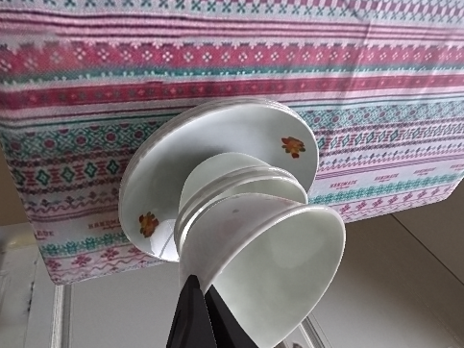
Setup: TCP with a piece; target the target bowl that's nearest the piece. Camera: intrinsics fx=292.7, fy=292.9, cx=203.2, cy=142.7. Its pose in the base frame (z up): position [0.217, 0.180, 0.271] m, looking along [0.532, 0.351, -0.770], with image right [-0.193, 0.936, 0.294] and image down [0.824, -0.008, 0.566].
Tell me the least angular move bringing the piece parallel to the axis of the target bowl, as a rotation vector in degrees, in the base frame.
[11, 11, 0]

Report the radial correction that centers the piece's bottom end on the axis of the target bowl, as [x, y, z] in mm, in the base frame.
[17.7, 29.3, 0.0]

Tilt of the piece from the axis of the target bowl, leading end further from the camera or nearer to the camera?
Further

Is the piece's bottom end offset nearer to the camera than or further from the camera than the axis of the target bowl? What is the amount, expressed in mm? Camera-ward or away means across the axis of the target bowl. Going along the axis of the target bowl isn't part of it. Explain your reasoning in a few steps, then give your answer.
Leading end at (220, 230), target bowl at (245, 230)
Gap along the axis ≈ 11.3 mm
Pushed straight in, it lands at (215, 217)
Its miss has a component of 24.0 px nearer to the camera
Scale that way ≈ 0.8 px/mm
Offset = 24.0 / 0.8 = 30.0 mm
So: Nearer, 30.0 mm

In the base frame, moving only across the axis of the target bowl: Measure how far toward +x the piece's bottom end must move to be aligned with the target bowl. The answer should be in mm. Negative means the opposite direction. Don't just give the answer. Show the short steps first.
Move to the right ≈ 16.3 mm, along [-0.51, 0.86, 0.00]
Move further from the camera ≈ 30.1 mm, along [0.86, 0.51, 0.00]
x: 16.3 × -0.51 + 30.1 × 0.86 = 17.6 mm
So: 17.6

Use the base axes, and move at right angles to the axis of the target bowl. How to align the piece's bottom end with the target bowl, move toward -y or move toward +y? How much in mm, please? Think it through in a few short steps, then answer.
Move to the right ≈ 16.3 mm, along [-0.51, 0.86, 0.00]
Move further from the camera ≈ 30.1 mm, along [0.86, 0.51, 0.00]
y: 16.3 × 0.86 + 30.1 × 0.51 = 29.4 mm
So: +y, 29.4 mm

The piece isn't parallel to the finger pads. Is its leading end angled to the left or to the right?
Left
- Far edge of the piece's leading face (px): (232, 251)
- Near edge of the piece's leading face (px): (207, 206)
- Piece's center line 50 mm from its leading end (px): (270, 288)
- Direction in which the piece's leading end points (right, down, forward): [-0.49, -0.39, 0.78]
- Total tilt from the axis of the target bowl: 15 deg
